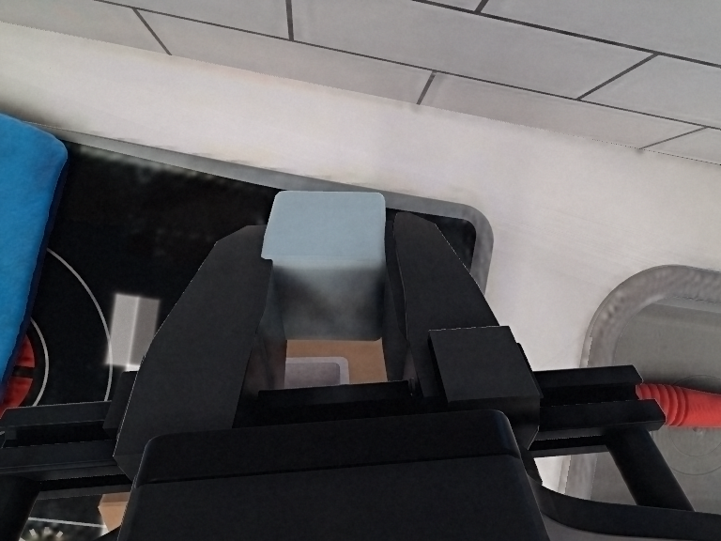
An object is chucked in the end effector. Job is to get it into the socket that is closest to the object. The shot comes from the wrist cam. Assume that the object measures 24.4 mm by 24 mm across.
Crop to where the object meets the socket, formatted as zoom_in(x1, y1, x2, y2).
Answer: zoom_in(120, 121, 540, 541)
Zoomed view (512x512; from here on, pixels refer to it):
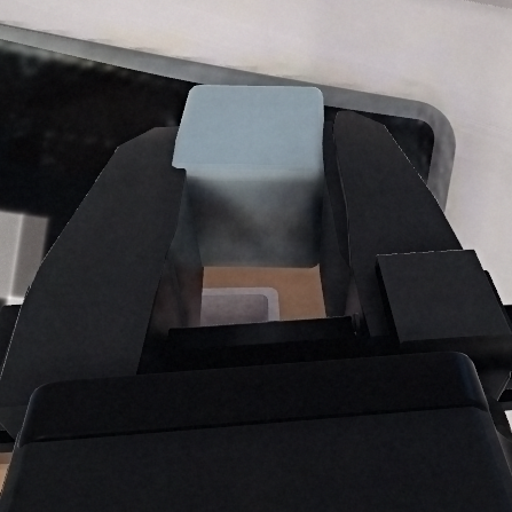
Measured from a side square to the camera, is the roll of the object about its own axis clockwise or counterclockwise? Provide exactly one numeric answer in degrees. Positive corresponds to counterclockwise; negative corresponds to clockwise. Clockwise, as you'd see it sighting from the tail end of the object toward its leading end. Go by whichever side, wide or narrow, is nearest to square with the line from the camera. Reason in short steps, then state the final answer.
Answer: Across its leading end, its midline runs from x=195, y=220 to x=318, y=223
Square to the camera, that would run from x=194, y=226 to x=318, y=217
So it's rolled about 7° clockwise
Answer: -7
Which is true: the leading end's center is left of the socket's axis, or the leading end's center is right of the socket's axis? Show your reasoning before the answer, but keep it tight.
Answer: Leading end at x=257, y=221, socket at x=207, y=338
Gap along the axis ≈ 31.4 mm
Pushed straight in, it lands at x=255, y=335
Its miss has a component of 48.4 px right
Scale that way ≈ 4.5 px/mm
Offset = 48.4 / 4.5 = 10.8 mm
Answer: right
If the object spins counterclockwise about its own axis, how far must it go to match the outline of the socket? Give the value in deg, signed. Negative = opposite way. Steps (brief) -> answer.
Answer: Across its leading end, its midline runs from x=195, y=220 to x=318, y=223
Matched to the socket, that would run from x=194, y=225 to x=318, y=218
So it's rolled about 5° clockwise
Answer: 5
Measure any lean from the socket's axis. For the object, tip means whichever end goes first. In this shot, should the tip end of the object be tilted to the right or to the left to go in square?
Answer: It should be tilted to the left.
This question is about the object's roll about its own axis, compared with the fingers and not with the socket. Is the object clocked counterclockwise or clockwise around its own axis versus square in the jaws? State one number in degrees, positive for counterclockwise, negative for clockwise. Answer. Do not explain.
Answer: -6
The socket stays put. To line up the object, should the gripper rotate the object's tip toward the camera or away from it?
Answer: Rotate the tip 12° toward the camera.
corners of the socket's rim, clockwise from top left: x=152, y=296, x=267, y=294, x=272, y=387, x=133, y=392
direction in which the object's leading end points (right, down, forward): [0.00, 0.72, 0.69]
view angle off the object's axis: 42°
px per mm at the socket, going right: 4.5
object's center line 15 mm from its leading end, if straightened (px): x=257, y=154
